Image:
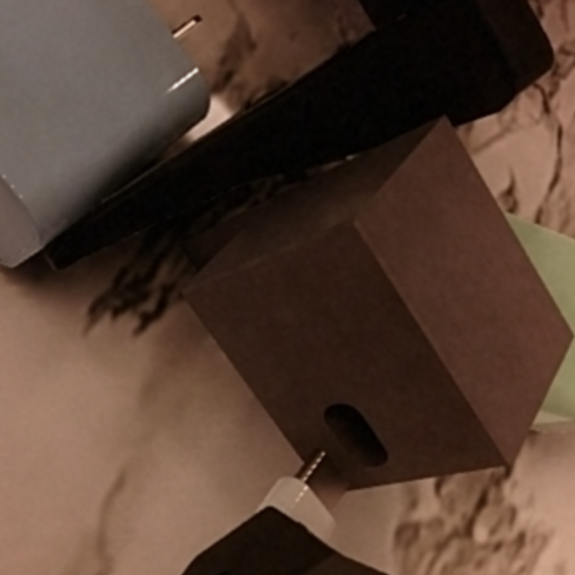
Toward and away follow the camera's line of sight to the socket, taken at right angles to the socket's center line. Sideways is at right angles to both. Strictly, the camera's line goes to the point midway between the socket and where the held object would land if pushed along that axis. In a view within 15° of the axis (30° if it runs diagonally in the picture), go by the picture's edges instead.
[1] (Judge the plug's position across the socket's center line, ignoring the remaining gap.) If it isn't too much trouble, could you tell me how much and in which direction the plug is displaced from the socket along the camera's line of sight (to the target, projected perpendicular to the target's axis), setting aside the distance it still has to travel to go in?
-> 7.6 mm away from the camera

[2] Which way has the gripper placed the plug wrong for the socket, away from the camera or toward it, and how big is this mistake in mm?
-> Away from the camera, 7.6 mm.

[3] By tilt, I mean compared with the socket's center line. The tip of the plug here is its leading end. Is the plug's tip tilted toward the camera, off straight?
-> Yes.

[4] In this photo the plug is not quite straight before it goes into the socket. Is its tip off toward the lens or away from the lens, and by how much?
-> Toward the lens, 5°
